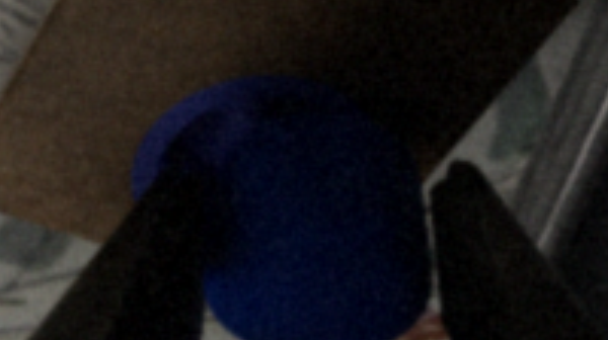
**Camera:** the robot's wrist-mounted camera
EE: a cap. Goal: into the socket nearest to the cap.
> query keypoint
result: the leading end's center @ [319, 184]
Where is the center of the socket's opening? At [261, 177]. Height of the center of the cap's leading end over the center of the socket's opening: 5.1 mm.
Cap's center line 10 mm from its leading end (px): [318, 247]
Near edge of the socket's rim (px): [251, 96]
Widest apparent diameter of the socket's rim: 207 px
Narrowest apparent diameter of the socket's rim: 152 px
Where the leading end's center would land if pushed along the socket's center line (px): [315, 159]
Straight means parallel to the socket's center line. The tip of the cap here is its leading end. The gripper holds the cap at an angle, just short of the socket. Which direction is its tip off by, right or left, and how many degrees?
Right, 7 degrees
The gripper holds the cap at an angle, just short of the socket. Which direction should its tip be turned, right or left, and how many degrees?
Left, 7 degrees
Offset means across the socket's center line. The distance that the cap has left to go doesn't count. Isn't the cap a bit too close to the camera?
Yes
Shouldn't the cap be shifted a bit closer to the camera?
No
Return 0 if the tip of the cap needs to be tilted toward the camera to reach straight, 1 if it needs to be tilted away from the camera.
1
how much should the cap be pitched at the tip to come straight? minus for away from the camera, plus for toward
-4°
